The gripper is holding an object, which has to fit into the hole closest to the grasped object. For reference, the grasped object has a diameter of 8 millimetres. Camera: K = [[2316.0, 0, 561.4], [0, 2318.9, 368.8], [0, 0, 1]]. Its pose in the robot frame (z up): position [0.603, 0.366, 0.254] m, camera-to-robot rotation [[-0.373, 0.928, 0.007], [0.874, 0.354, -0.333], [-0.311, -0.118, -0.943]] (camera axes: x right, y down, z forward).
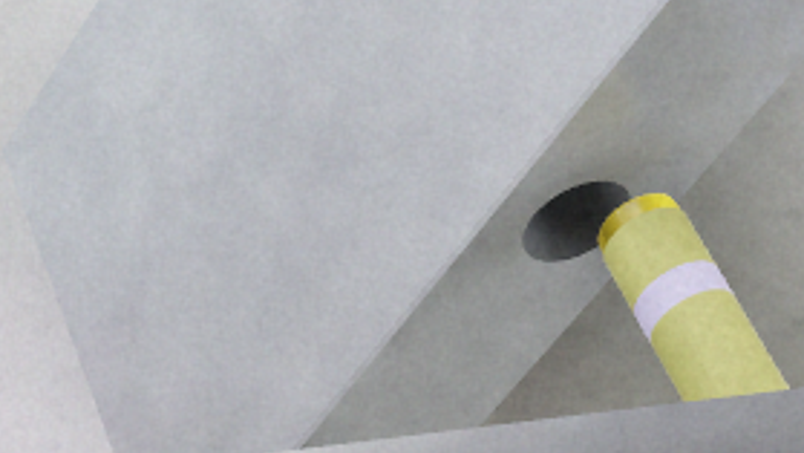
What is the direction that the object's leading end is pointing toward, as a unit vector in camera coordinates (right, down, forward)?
[-0.41, -0.77, 0.48]
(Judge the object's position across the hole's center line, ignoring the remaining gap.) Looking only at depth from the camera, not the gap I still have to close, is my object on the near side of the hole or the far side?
It's on the near side.
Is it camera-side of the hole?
Yes.
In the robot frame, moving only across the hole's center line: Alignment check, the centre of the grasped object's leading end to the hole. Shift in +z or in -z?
-z
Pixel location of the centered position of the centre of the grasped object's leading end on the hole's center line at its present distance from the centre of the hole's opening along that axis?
[600, 266]
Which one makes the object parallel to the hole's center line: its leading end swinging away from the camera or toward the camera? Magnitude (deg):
2° away
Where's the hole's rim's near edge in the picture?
[560, 192]
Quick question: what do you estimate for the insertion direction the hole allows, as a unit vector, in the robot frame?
[-0.57, -0.78, -0.27]
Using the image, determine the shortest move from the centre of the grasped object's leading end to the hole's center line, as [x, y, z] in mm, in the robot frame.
[4.6, -2.4, -2.8]
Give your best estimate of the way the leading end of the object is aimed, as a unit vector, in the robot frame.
[-0.56, -0.80, -0.24]
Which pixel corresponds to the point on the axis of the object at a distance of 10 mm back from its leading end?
[686, 309]
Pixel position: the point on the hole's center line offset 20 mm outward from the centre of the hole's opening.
[670, 398]
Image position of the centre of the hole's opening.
[576, 222]
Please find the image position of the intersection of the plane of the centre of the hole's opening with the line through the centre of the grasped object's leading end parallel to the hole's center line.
[610, 176]
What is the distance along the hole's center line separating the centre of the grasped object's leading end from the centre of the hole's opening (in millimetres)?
5
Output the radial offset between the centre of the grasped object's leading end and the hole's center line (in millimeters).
6
